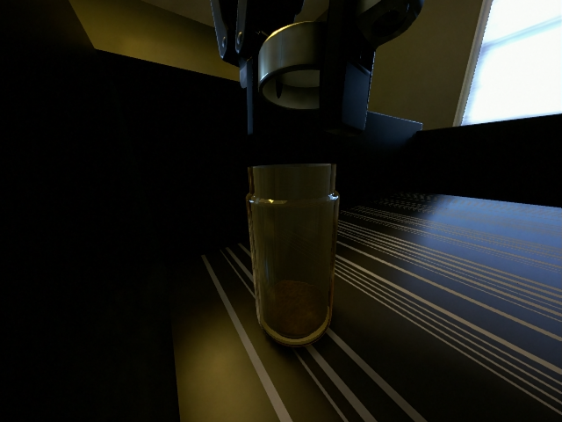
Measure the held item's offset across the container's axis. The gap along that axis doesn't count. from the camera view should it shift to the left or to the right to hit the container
to the left
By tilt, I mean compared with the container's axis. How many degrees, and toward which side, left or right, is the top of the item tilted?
4 degrees, right
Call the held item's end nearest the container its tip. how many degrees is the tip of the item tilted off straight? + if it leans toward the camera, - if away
+4°
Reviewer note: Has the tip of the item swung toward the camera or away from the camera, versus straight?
The tip has swung 4° toward the camera.
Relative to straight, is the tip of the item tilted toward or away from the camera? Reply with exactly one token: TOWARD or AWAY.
TOWARD
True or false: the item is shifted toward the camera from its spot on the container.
False
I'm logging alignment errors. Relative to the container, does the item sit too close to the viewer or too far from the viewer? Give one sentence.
It sits too far from the viewer.
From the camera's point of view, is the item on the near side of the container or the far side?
The far side.
